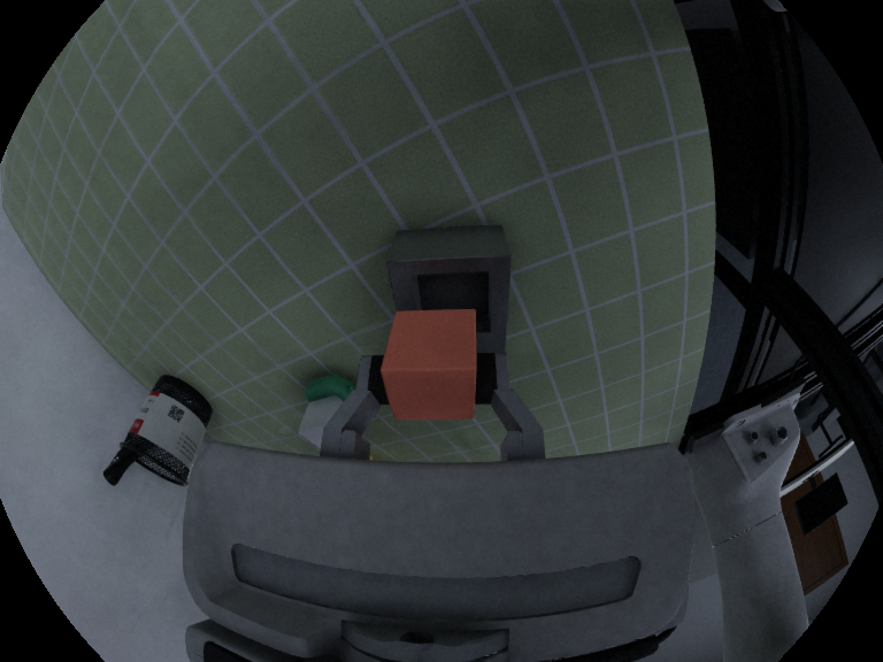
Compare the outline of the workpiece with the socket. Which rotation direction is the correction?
Counterclockwise
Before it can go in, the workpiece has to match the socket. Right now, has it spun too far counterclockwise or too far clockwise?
clockwise
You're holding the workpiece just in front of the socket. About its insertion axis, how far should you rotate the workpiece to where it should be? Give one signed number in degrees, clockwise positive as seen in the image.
-2°
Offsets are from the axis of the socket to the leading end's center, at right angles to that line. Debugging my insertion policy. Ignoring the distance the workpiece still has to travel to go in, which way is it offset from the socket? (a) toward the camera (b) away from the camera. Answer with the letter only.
b
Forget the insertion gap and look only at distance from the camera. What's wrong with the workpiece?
Too far from the camera.
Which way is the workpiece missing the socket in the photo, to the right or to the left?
It's missing it to the left.
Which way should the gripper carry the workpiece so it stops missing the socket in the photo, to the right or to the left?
It should carry it to the right.
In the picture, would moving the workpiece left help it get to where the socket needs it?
No
